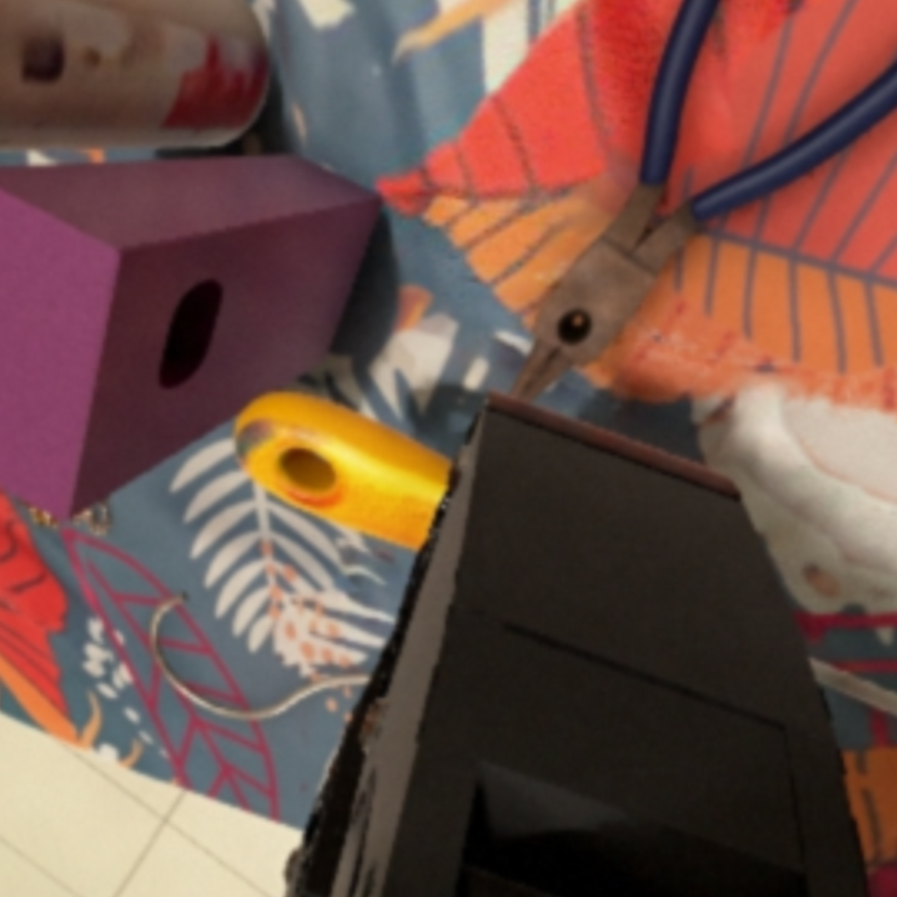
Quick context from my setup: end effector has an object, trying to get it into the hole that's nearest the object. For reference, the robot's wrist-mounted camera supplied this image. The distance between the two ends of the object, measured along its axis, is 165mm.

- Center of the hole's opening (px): [191, 335]
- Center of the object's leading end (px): [237, 420]
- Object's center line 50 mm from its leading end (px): [499, 535]
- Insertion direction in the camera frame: [-0.87, -0.48, 0.12]
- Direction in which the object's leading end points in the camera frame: [-0.91, -0.40, 0.12]
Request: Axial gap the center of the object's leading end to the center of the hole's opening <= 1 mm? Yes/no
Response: No
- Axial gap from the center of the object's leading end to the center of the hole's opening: 13.3 mm
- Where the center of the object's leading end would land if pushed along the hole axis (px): [174, 386]
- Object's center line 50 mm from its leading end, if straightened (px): [488, 557]
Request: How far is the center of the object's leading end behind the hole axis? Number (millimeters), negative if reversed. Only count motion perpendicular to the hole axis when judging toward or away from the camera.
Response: +3.5
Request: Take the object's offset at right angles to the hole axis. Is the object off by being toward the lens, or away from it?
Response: Away from the lens, 3.5 mm.
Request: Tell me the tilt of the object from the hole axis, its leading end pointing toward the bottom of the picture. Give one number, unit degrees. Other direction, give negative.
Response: +5
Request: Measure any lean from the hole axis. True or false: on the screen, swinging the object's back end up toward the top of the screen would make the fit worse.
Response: True
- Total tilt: 5°
